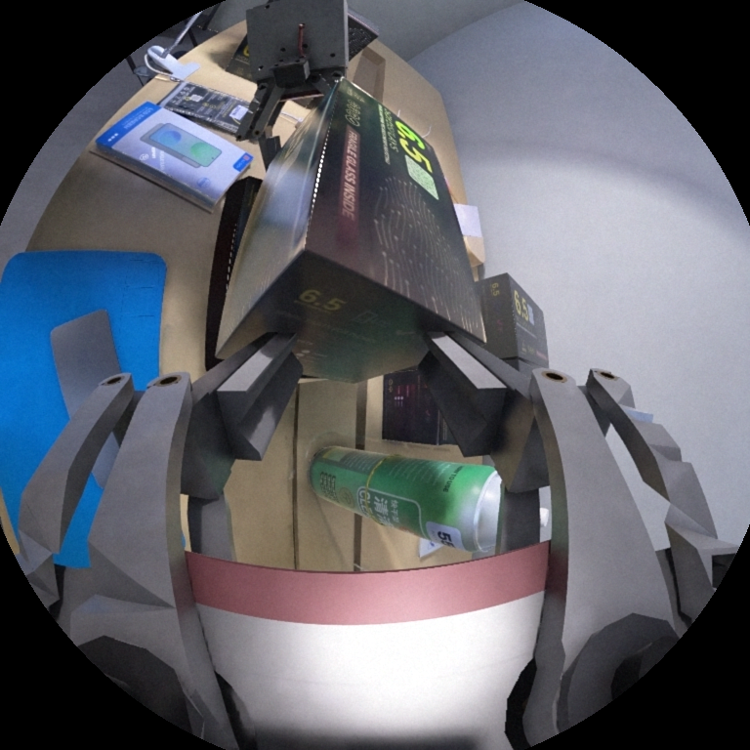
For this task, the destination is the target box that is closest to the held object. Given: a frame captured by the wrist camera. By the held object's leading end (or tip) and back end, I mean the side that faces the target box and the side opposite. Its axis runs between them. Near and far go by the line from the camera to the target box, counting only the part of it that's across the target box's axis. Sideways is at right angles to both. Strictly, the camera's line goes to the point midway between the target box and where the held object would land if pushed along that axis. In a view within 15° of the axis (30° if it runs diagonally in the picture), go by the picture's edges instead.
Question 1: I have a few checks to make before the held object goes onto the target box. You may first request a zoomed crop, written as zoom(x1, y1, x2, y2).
zoom(130, 70, 510, 450)
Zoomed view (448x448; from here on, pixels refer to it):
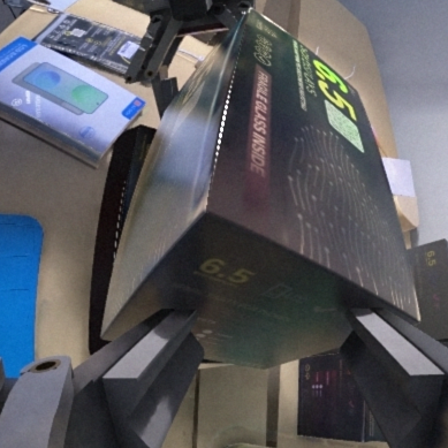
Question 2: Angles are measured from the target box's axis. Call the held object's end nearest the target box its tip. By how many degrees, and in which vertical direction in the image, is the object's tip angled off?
5° down
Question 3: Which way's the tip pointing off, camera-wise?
Toward the camera.
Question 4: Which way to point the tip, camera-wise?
Away from the camera.
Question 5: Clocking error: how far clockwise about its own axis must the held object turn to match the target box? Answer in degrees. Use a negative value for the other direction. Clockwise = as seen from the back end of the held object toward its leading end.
-9
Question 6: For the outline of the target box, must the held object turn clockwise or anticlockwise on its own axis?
Anticlockwise
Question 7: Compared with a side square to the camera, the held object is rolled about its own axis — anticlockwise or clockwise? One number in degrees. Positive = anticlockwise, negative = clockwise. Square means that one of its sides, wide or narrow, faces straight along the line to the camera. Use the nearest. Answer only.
28
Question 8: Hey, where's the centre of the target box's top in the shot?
(186, 235)
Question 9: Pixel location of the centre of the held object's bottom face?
(204, 219)
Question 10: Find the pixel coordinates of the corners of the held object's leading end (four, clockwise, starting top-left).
(164, 111), (265, 163), (264, 370), (99, 339)
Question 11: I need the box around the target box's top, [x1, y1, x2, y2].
[111, 122, 247, 364]
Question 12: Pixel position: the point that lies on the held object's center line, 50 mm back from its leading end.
(254, 171)
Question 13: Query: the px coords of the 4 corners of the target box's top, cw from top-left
(138, 122), (243, 159), (247, 363), (111, 364)
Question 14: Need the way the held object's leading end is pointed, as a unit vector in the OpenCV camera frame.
[-0.68, 0.21, 0.70]
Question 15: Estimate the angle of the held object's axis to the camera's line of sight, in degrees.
46 deg
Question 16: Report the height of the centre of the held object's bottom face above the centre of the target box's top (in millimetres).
25 mm
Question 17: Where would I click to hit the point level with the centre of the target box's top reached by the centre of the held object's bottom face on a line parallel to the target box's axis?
(186, 235)
